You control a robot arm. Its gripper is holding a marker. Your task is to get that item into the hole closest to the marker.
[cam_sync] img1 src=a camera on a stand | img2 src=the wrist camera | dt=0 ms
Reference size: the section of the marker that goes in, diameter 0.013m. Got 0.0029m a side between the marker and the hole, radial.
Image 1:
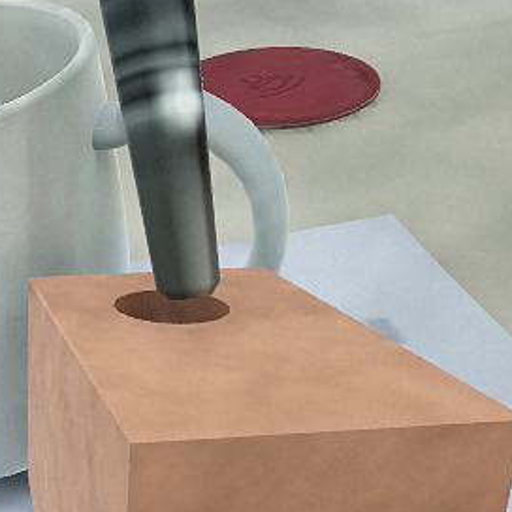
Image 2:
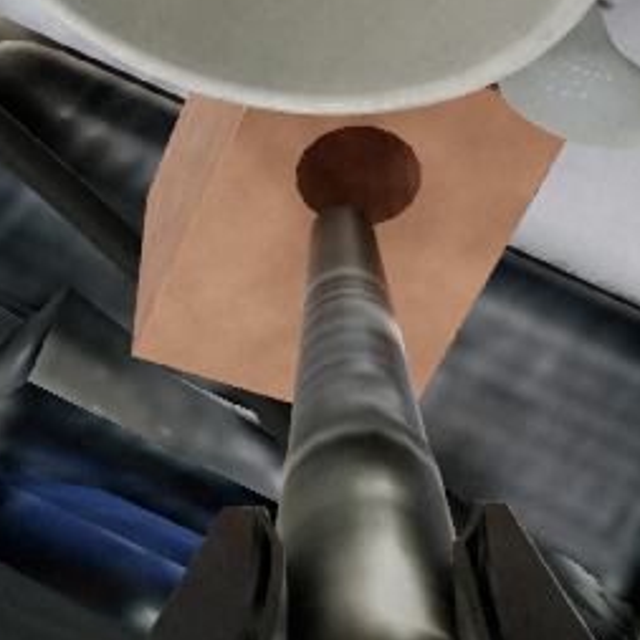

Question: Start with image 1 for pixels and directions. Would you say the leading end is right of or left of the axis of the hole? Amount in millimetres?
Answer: 3 mm right
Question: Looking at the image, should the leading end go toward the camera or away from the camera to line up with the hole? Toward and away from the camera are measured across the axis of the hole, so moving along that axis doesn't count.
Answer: away
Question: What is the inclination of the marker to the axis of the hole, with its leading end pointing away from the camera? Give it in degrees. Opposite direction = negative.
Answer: -12
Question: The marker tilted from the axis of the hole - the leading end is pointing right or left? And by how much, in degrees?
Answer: 11 degrees right
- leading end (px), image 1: (190, 297)
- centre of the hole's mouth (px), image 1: (170, 306)
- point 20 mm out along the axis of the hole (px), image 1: (177, 188)
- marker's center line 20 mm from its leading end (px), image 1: (171, 172)
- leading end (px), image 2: (341, 231)
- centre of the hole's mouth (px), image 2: (358, 177)
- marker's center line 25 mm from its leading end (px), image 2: (346, 301)
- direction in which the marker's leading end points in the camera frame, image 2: [0.07, -0.21, 0.97]
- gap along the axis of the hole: 4 mm
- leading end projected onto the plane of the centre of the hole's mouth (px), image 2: (340, 215)
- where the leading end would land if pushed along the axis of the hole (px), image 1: (188, 320)
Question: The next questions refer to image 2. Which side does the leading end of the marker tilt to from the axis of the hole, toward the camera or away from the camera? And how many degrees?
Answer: 17 degrees away
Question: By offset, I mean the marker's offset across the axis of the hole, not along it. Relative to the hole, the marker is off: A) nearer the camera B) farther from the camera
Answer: B
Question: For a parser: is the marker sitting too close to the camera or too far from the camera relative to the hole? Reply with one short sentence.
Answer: It is too far from the camera.
